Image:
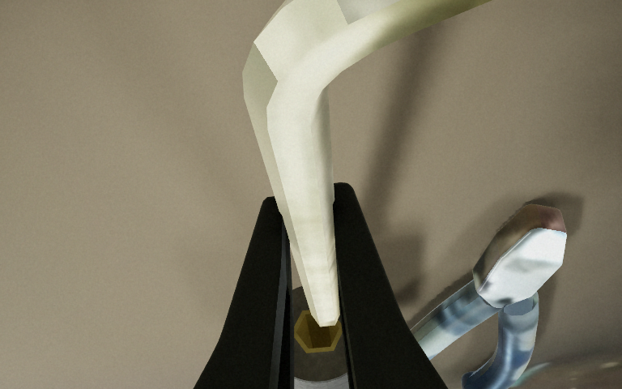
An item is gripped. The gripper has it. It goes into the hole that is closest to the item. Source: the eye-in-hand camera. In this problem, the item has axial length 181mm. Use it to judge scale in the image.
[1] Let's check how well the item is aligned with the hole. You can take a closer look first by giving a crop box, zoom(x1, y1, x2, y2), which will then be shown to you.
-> zoom(240, 240, 370, 370)
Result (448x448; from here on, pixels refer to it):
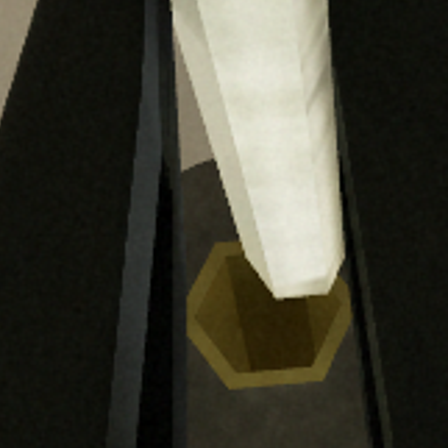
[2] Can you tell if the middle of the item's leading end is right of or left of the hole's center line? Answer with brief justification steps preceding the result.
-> Leading end at (297, 250), hole at (267, 310)
Gap along the axis ≈ 7.2 mm
Pushed straight in, it lands at (302, 283)
Its miss has a component of 39.3 px right
Scale that way ≈ 10.64 px/mm
Offset = 39.3 / 10.64 = 3.7 mm
Final answer: right
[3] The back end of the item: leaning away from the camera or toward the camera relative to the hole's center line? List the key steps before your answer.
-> If it were straight, the item would be seen about 25° from end-on
It's seen about 9° from end-on
Its back end leans 25 - 9 = 16° toward the camera, so its leading end points away from the camera
Final answer: toward
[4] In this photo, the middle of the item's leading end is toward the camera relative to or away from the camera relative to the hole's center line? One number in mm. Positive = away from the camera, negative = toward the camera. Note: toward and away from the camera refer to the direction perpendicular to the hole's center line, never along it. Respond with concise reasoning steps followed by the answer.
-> Leading end at (297, 250), hole at (267, 310)
Gap along the axis ≈ 7.2 mm
Pushed straight in, it lands at (302, 283)
Its miss has a component of 20.5 px away from the camera
Scale that way ≈ 9.88 px/mm
Offset = 20.5 / 9.88 = 2.1 mm
Final answer: 2.1
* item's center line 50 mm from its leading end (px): (278, 137)
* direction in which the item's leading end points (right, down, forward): [0.05, 0.32, 0.95]
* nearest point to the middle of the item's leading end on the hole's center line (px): (261, 278)
